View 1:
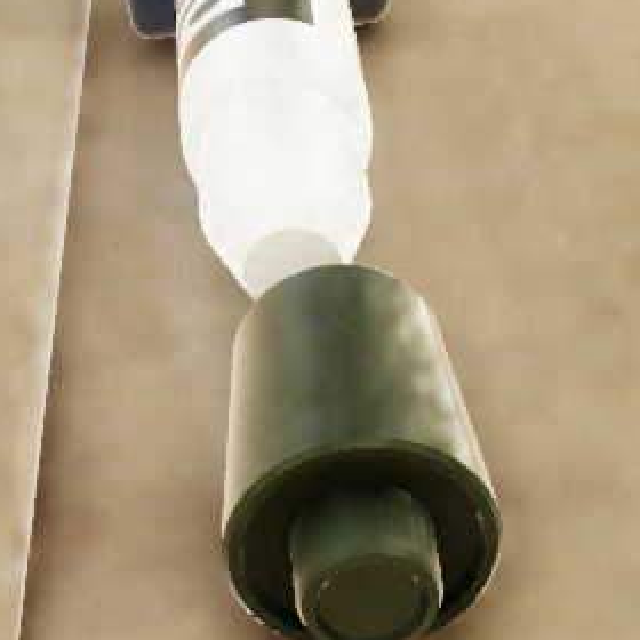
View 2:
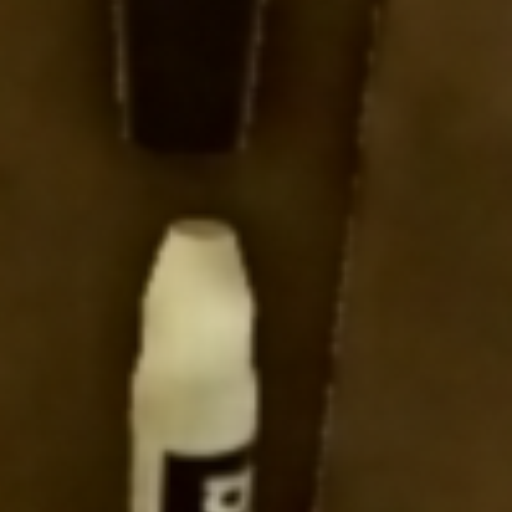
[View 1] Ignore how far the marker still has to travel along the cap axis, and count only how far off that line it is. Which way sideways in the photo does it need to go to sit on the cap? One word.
right
